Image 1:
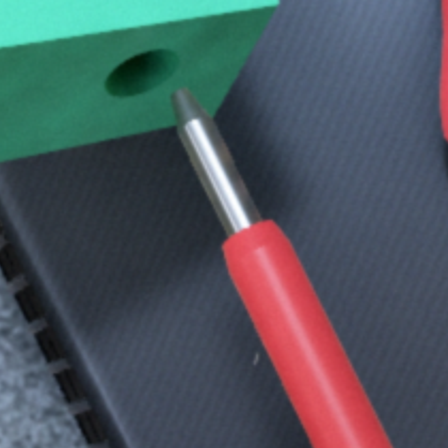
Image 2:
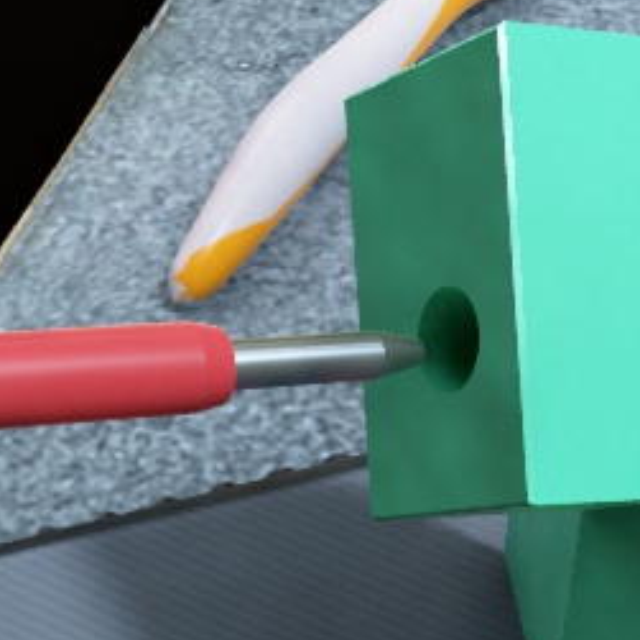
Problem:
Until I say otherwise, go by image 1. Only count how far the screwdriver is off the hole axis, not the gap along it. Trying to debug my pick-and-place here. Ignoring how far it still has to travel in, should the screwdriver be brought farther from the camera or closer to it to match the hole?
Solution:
Farther
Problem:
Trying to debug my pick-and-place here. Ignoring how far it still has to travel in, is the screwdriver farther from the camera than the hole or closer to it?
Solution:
Closer
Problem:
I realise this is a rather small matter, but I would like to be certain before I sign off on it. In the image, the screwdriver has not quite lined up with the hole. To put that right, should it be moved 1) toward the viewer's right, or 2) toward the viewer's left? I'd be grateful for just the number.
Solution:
2
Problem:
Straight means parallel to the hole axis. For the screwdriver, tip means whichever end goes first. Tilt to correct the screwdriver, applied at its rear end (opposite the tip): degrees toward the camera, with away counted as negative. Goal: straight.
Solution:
5°
